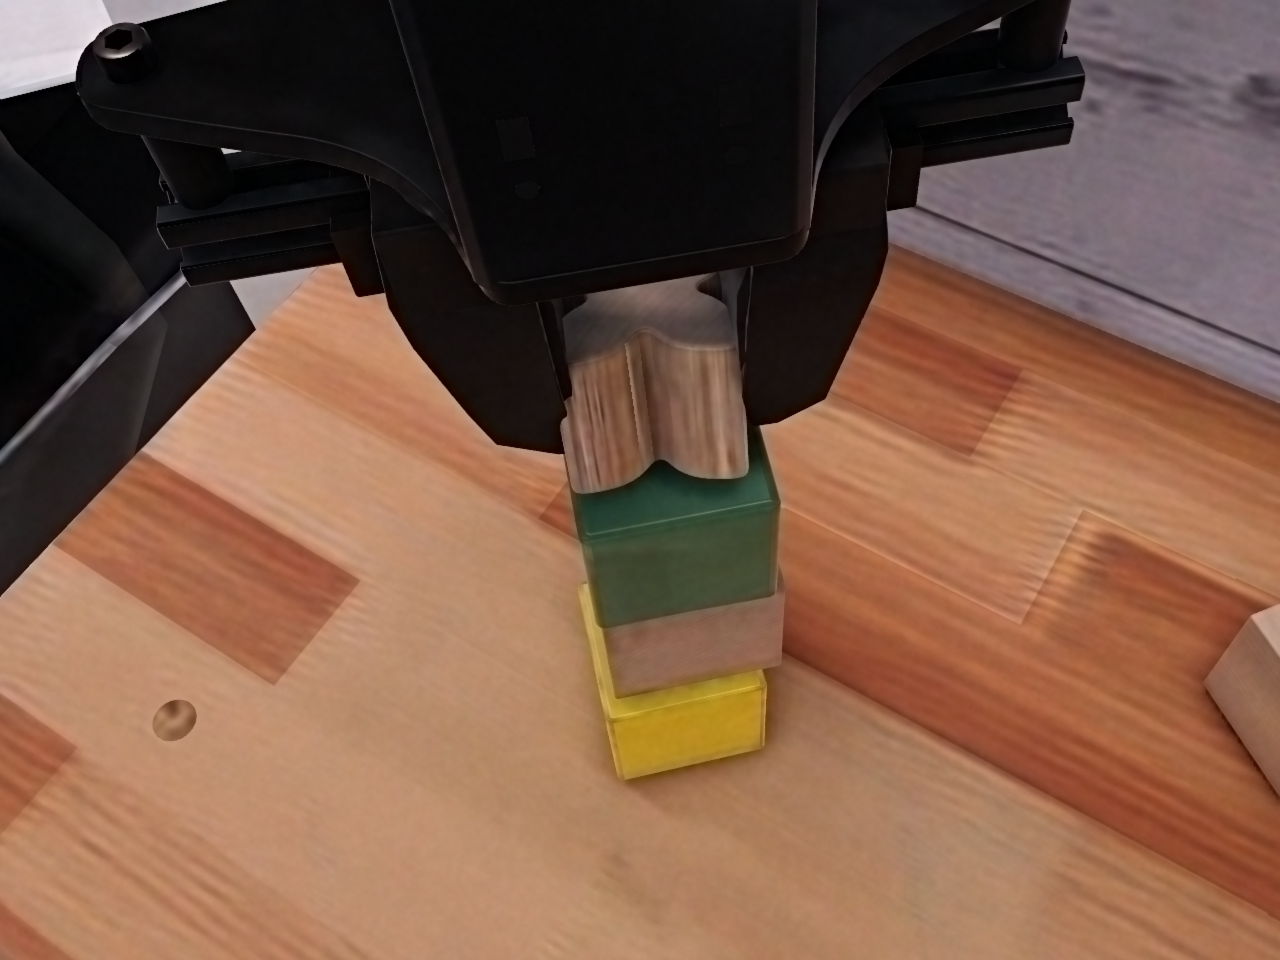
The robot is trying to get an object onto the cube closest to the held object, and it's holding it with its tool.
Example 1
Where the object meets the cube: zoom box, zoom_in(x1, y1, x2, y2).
zoom_in(430, 160, 910, 640)
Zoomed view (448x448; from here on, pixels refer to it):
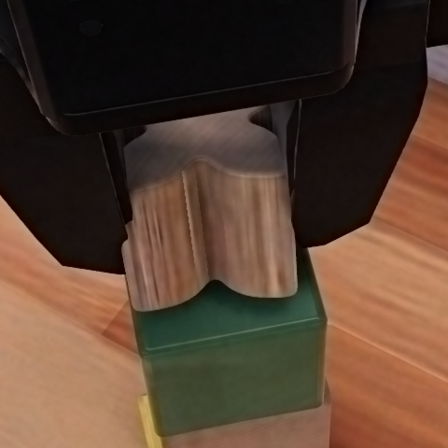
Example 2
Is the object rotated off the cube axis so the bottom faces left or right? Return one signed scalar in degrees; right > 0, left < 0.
1.2
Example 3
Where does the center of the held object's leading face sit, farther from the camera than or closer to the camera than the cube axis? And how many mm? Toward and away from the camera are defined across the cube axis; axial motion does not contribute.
0.1 mm closer
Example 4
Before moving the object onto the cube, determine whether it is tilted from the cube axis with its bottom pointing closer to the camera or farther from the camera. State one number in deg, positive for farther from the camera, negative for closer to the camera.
-9.8
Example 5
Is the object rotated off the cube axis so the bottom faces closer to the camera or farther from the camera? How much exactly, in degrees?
9.8 deg closer
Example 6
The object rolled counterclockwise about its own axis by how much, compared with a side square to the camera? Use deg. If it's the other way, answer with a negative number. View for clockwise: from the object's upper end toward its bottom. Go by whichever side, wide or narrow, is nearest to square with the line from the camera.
-1.6
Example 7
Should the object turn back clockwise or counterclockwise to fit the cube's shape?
counterclockwise
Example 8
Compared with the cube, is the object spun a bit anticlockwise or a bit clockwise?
clockwise
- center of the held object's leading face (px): (212, 246)
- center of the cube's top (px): (216, 259)
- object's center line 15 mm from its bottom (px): (203, 173)
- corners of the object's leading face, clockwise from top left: (130, 200), (285, 184), (301, 297), (132, 314)
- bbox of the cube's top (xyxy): [110, 169, 330, 357]
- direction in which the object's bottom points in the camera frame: [0.09, 0.67, 0.74]
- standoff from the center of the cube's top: 3.6 mm
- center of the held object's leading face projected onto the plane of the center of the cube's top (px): (213, 260)
